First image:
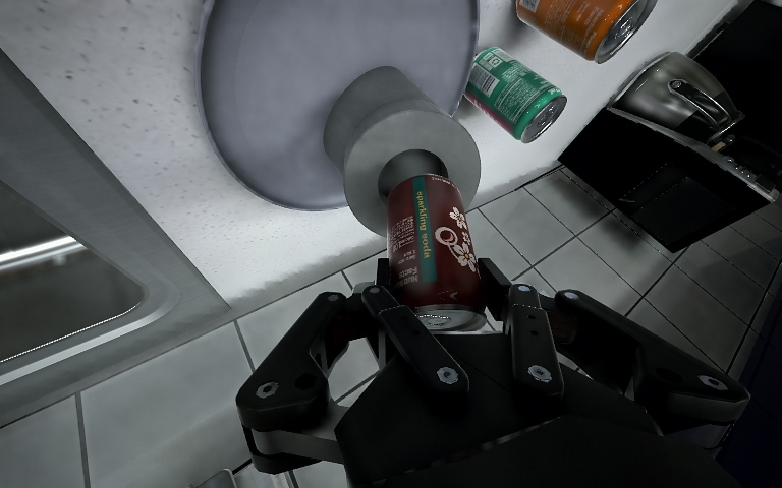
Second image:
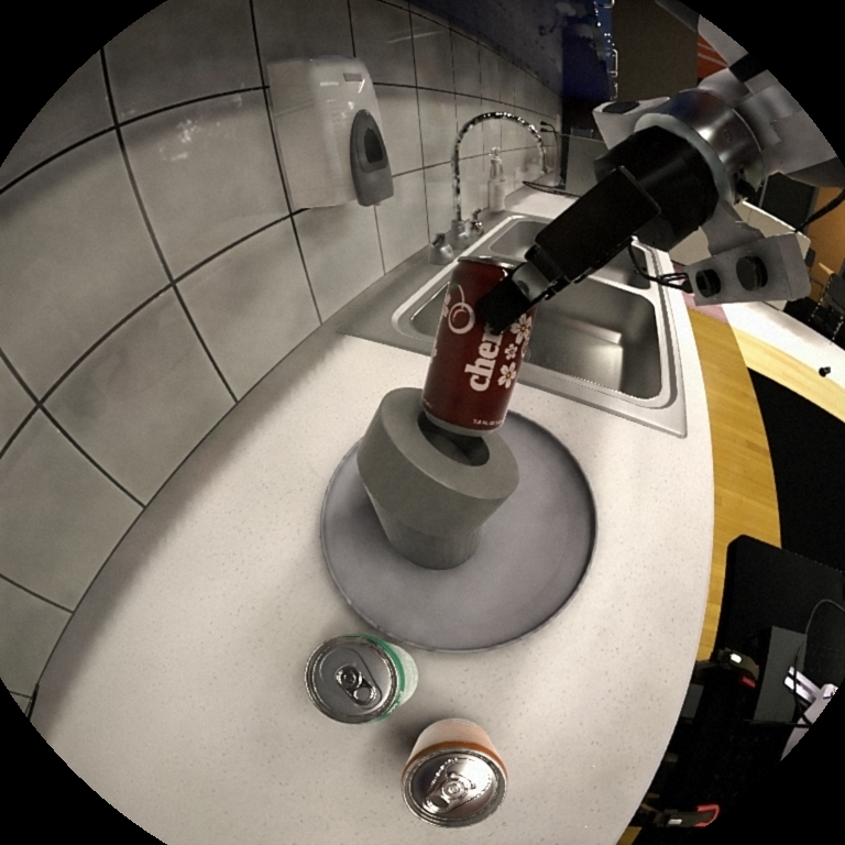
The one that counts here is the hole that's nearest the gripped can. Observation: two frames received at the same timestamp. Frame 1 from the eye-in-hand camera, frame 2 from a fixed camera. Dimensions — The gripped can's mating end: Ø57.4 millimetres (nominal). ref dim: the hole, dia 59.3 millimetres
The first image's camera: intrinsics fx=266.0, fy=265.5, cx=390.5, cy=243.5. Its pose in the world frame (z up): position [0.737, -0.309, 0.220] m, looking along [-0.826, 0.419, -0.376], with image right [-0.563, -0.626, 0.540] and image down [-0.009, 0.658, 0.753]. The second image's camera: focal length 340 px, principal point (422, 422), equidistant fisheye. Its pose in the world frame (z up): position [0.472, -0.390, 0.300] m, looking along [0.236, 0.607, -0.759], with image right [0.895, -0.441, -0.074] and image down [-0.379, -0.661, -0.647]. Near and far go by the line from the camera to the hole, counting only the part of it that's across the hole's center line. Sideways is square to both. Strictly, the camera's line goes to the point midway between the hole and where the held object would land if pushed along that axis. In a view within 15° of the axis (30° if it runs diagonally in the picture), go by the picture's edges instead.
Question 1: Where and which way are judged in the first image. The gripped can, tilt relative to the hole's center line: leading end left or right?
right
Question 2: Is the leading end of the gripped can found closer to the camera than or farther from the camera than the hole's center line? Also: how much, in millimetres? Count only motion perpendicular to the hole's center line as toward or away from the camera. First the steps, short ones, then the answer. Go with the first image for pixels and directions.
The first image: leading end at (422, 195), hole at (413, 185)
The second image: leading end at (458, 421), hole at (454, 435)
Let g be the gap along the axis, d the offset away from the first image's camera, and s the offset to the right in the first image
s ≈ 3.6 mm
In the first image it looks 10.7 mm out along the axis: 0.46 g + 0.89 d - 0.02 s = 10.7
In the second image it looks 9.5 mm out along the axis: 0.89 g - 0.2 d - 0.42 s = 9.5
Solving: g = 13.5 mm, d = 5.1 mm
=> 5.1 mm farther
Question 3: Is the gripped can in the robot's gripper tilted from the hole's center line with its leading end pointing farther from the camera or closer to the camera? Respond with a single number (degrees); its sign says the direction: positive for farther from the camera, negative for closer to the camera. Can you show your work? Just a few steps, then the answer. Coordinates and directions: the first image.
Leading end at (422, 195)
50 mm back along its center line: (428, 247)
If it were straight, that would be at (438, 231)
The difference has a component of 13.0 px farther from the camera
At about 1.15 px/mm, that's 13.0 / 1.15 = 11.3 mm
Its rear end leans asin(11.3 / 50) = 13° that way, so its leading end points closer to the camera
=> -13
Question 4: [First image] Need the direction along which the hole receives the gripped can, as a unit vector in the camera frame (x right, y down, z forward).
[-0.11, -0.61, 0.79]
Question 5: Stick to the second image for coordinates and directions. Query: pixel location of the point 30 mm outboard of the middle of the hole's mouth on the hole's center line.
(477, 403)
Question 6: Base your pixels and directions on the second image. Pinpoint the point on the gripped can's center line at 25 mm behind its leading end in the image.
(468, 387)
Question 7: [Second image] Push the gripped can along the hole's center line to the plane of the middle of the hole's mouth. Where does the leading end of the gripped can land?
(449, 436)
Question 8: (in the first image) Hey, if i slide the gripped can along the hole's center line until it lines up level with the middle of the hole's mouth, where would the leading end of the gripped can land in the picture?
(419, 188)
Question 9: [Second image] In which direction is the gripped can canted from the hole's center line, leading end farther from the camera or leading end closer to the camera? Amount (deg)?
5 degrees closer
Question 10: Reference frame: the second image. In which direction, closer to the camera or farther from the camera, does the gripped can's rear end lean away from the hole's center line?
farther
